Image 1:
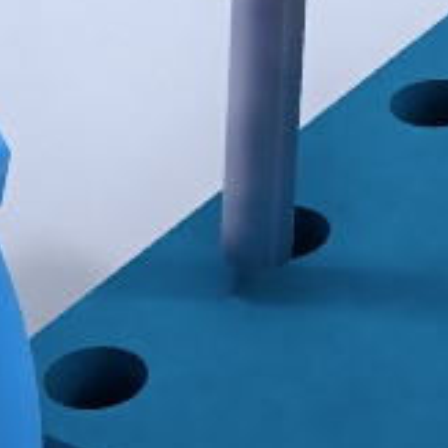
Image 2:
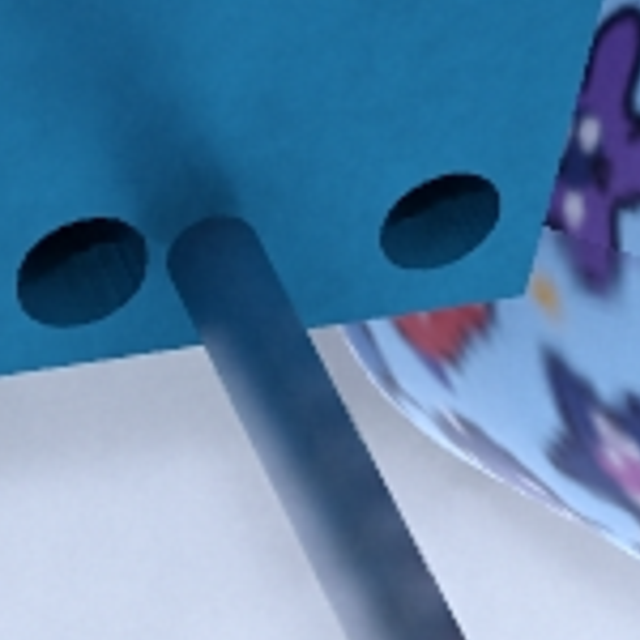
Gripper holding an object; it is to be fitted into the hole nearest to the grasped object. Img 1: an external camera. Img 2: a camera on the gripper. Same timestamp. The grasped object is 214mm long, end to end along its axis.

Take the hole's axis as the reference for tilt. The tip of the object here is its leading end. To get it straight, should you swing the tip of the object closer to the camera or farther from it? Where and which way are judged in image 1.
closer
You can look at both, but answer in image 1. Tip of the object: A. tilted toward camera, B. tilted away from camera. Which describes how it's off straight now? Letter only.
B
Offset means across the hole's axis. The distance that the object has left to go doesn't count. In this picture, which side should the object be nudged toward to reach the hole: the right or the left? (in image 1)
It should be nudged toward the right.
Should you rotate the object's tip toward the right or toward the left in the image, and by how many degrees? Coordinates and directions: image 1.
Toward the right, 9°
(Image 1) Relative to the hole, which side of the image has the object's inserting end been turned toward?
Left
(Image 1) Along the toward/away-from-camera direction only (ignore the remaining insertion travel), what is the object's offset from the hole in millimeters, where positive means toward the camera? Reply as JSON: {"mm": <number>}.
{"mm": 7.5}
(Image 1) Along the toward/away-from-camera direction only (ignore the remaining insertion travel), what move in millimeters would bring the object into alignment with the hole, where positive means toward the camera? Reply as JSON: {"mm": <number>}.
{"mm": -7.5}
